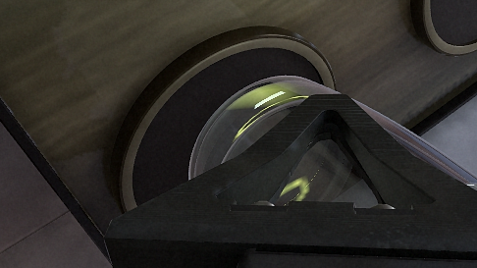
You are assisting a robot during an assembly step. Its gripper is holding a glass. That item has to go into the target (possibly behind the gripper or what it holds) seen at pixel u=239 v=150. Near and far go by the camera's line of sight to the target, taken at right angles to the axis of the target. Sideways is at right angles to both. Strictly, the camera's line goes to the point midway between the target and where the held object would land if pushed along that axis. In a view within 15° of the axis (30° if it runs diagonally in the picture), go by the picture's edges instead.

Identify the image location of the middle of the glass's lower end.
(266, 152)
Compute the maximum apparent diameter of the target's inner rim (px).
232 px
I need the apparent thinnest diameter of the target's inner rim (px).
148 px
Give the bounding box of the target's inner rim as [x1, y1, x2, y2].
[131, 46, 329, 239]
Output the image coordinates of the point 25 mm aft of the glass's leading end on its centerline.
(303, 189)
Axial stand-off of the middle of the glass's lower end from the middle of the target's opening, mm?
6.3 mm
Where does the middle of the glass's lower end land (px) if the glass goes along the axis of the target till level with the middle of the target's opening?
(256, 142)
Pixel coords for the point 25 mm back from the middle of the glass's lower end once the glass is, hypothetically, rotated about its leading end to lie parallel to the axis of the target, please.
(307, 194)
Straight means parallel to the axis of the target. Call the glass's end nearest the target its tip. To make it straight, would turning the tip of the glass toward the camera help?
Yes
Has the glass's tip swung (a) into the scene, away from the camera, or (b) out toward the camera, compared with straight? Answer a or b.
a
